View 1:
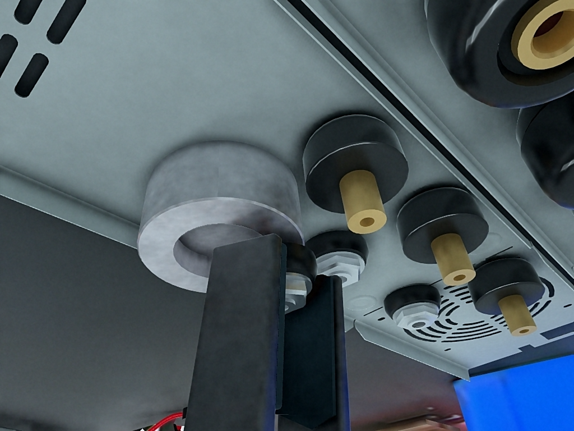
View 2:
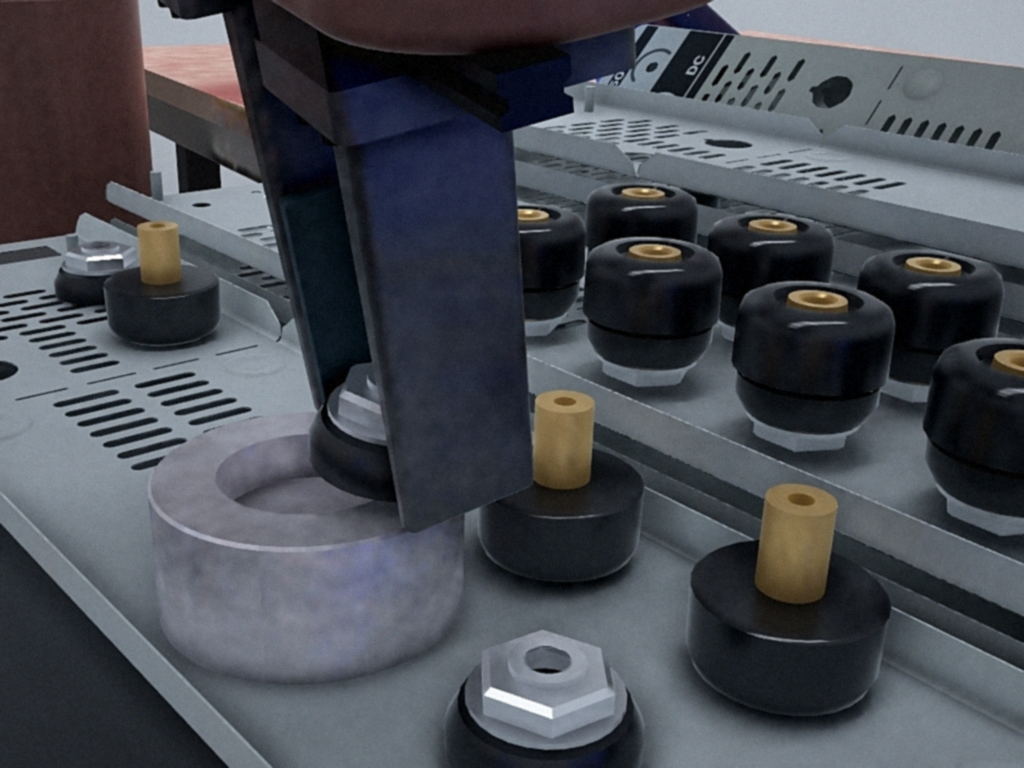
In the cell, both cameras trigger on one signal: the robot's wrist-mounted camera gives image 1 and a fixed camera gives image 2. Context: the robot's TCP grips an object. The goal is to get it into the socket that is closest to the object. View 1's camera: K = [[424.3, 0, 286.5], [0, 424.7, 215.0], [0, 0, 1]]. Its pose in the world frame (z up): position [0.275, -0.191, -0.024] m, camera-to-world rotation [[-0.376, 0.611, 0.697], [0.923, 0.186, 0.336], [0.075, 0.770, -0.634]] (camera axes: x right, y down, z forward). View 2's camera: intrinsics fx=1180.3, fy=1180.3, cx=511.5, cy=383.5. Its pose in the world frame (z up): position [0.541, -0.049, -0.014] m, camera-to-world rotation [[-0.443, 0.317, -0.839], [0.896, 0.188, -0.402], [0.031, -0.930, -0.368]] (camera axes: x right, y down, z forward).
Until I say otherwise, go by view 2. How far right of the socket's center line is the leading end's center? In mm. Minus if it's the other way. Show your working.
Leading end at [396, 454], socket at [309, 471]
Gap along the axis ≈ 4.9 mm
Pushed straight in, it lands at [396, 480]
Its miss has a component of 86.9 px right
Scale that way ≈ 5.81 px/mm
Offset = 86.9 / 5.81 = 15.0 mm
So: 15.0

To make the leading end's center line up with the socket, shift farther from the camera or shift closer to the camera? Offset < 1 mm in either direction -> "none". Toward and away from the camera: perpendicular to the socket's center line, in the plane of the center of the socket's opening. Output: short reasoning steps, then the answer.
View 2: leading end at [396, 454], socket at [309, 471]
View 1: leading end at [270, 265], socket at [222, 253]
Let g be the gap along the axis, d the offset away from view 2's camera, and s the offset to the right in view 2
s ≈ 14.9 mm
In view 2 it looks 2.2 mm out along the axis: 0.9 g + 0.43 d - 0.02 s = 2.2
In view 1 it looks 3.8 mm out along the axis: 0.82 g - 0.54 d - 0.19 s = 3.8
Solving: g = 5.0 mm, d = -4.7 mm
So: Farther

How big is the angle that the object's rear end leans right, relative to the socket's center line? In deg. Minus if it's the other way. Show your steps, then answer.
Leading end at [396, 454]
10 mm back along its center line: [399, 403]
If it were straight, that would be at [396, 400]
The difference has a component of 3.5 px right
At about 5.99 px/mm, that's 3.5 / 5.99 = 0.6 mm
Its rear end leans asin(0.6 / 10) = 3° that way, so its leading end points left
So: 3

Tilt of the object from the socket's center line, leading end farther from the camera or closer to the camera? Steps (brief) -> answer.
If it were straight, the object would be seen about 65° from end-on
It's seen about 59° from end-on
Its rear end leans 65 - 59 = 6° closer to the camera, so its leading end points farther from the camera
So: Farther
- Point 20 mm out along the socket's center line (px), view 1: [221, 308]
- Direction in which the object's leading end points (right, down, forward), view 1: [-0.15, -0.82, 0.55]
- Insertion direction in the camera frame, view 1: [-0.08, -0.77, 0.63]
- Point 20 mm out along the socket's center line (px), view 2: [305, 364]
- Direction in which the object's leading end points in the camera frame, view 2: [-0.10, 0.88, 0.46]
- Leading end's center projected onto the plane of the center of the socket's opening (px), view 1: [270, 253]
